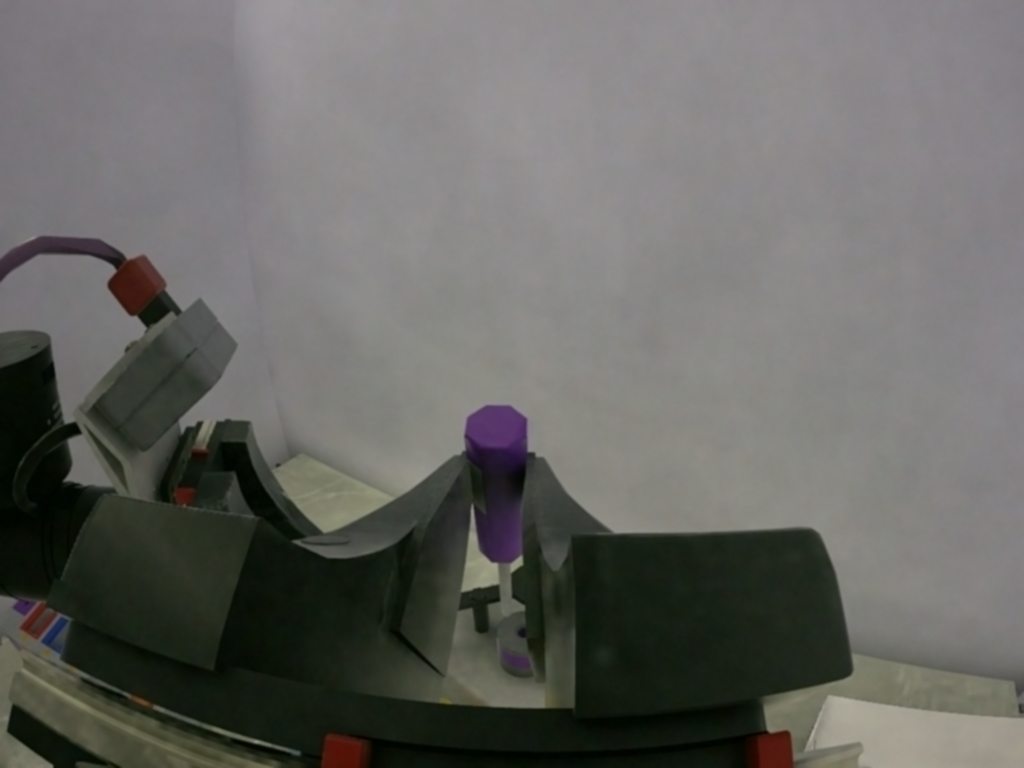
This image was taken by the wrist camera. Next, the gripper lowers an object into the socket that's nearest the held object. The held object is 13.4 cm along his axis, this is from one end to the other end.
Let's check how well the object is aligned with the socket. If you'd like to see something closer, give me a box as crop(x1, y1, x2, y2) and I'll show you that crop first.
crop(440, 550, 540, 650)
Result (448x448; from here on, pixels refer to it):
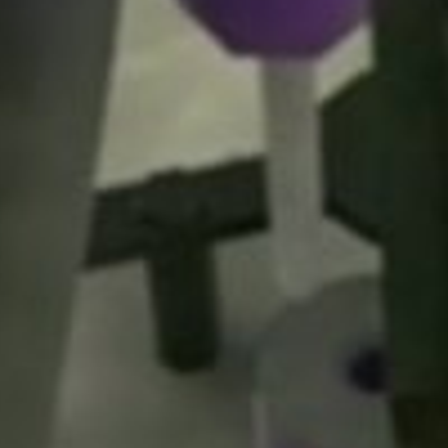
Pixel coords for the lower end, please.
(300, 288)
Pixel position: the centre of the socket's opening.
(377, 363)
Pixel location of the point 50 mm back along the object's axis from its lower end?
(288, 84)
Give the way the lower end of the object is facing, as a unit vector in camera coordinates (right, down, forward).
[0.01, 0.75, 0.67]
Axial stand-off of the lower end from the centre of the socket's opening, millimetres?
15.2 mm
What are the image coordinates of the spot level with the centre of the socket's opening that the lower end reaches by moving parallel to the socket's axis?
(304, 371)
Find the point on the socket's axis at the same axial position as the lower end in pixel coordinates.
(376, 280)
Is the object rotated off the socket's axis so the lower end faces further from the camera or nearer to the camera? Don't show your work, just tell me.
Further
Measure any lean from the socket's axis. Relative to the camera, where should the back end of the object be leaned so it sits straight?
Away from the camera
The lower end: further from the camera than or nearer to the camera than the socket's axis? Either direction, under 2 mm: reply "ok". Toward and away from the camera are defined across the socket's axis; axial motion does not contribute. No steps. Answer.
ok
